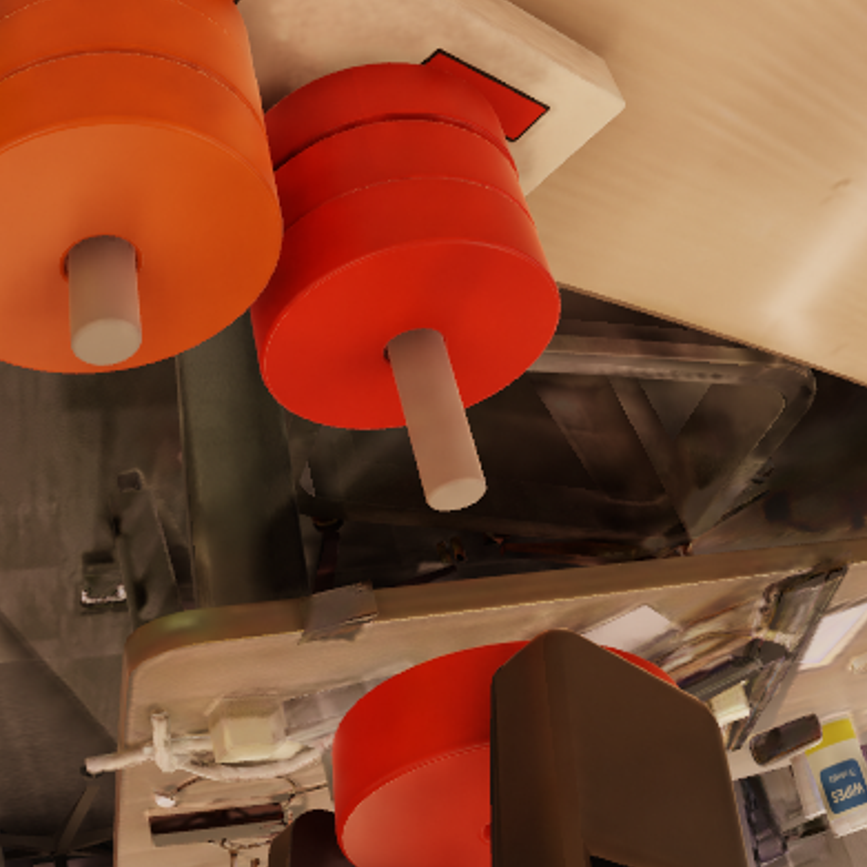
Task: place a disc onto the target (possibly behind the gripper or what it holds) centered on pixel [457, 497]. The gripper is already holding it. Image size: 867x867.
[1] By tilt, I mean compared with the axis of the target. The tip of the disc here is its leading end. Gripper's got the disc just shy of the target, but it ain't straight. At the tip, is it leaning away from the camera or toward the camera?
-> Away
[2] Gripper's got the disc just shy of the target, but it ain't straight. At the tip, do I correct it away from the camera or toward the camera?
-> Toward
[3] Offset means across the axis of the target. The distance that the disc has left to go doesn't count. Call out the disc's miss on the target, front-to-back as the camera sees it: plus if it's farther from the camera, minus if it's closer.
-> +2.0 mm
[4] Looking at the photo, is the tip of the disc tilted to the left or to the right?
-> To the right.
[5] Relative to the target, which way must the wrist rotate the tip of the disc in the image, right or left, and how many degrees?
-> Left, 7 degrees
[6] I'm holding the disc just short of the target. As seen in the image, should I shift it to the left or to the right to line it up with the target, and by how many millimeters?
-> To the right, 1.8 mm
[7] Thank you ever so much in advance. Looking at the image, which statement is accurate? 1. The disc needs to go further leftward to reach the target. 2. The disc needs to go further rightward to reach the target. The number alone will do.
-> 2
